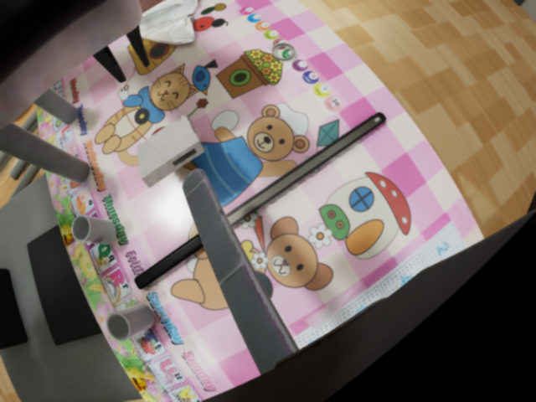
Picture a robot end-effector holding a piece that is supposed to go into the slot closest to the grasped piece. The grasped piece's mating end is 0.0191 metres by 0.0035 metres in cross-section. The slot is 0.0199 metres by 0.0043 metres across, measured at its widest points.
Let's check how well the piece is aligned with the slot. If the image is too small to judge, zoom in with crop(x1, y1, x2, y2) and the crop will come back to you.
crop(130, 100, 270, 240)
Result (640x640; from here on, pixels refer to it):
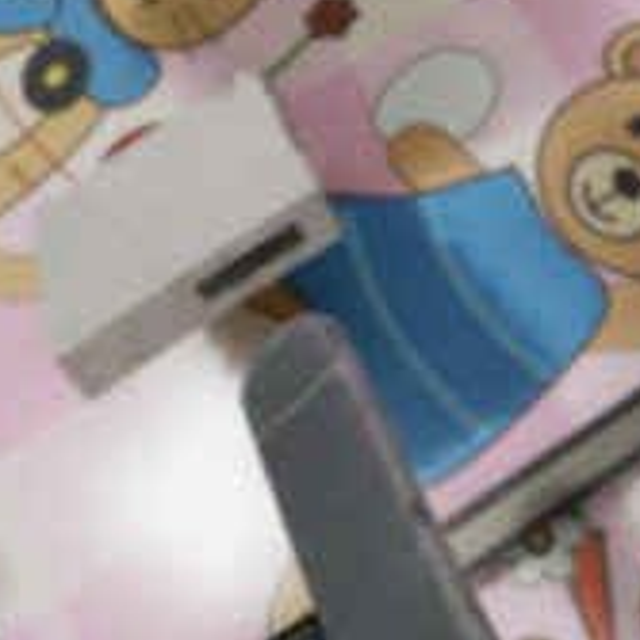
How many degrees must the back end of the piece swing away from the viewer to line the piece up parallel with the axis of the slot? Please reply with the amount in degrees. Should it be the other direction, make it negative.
1
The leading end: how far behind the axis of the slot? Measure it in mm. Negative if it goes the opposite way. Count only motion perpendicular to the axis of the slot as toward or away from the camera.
3
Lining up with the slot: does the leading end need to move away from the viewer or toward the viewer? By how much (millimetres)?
Toward, 3 mm
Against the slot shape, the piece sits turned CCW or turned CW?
CCW
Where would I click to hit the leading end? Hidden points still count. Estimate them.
(280, 339)
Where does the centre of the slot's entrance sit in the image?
(250, 262)
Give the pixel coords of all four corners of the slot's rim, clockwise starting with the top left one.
(192, 287), (295, 220), (307, 238), (206, 304)
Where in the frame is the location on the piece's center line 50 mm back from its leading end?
(376, 565)
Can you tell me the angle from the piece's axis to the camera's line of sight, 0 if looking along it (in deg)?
37°
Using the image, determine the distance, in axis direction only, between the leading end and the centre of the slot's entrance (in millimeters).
19 mm
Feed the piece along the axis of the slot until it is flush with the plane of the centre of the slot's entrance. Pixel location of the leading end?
(254, 275)
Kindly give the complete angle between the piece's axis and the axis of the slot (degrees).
1°
